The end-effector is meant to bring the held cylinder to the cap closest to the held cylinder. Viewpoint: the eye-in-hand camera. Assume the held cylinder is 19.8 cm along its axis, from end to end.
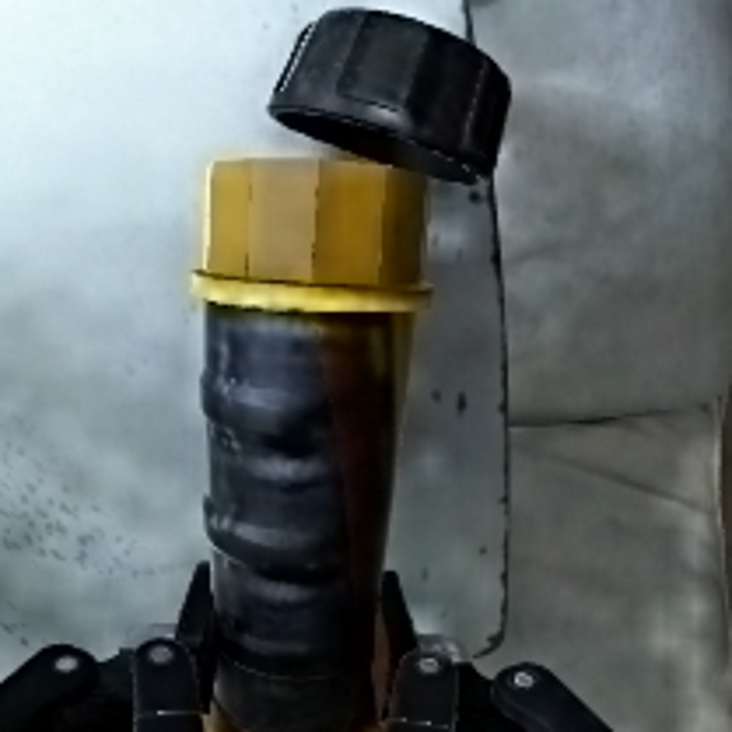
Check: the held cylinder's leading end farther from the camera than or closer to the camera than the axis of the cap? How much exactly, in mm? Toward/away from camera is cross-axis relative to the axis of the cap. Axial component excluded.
Hard to tell from this view: probably between 33 mm closer and 9 mm closer. I'd look again from closer, or from another side.

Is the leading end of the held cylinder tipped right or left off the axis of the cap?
Left

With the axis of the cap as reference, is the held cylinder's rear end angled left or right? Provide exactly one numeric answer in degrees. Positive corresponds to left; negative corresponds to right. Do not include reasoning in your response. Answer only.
-15

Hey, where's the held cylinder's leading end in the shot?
x=319, y=171

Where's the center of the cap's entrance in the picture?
x=377, y=148

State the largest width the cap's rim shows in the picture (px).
212 px

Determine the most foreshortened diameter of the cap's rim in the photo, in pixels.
29 px

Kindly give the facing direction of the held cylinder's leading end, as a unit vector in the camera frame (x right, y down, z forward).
[0.06, -0.94, -0.33]

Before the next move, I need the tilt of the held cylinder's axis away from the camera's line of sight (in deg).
85 degrees

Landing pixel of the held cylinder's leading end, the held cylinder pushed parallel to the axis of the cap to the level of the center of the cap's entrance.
x=334, y=125
